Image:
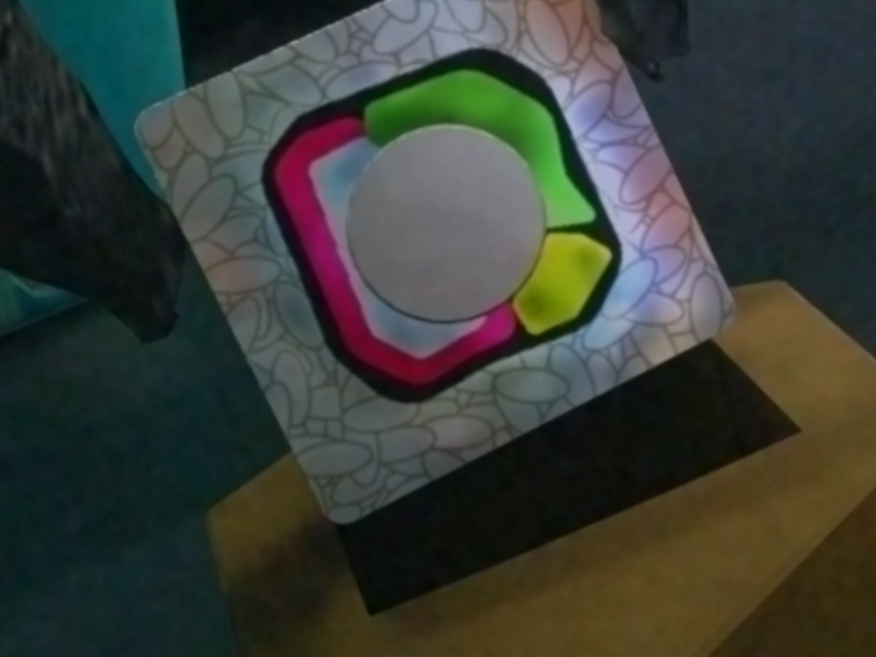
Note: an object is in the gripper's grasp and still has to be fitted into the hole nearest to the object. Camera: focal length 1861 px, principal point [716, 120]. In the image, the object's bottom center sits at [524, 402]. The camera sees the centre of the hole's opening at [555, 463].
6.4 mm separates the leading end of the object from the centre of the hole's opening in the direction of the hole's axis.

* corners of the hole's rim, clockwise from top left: [321, 492], [707, 334], [804, 433], [370, 619]
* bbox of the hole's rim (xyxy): [321, 334, 804, 619]
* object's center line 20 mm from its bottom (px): [425, 194]
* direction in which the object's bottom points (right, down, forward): [0.41, 0.90, 0.13]
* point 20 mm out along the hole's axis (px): [490, 262]
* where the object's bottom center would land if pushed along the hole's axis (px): [545, 465]
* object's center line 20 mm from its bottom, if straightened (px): [458, 196]
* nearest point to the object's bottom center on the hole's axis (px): [534, 400]
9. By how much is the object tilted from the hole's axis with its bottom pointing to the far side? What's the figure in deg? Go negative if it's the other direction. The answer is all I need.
-14
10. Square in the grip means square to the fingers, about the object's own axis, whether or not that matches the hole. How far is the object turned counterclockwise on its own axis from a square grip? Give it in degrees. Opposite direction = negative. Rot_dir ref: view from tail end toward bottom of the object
+11
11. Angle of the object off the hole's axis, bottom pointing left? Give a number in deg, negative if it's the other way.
-8
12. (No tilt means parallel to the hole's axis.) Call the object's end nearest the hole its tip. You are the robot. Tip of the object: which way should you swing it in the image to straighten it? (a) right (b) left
b
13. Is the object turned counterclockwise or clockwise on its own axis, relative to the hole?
clockwise
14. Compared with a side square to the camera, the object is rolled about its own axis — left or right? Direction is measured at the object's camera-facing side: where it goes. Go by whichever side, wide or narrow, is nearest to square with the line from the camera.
right
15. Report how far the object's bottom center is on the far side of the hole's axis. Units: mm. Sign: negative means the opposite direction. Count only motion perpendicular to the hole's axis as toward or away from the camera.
+0.3
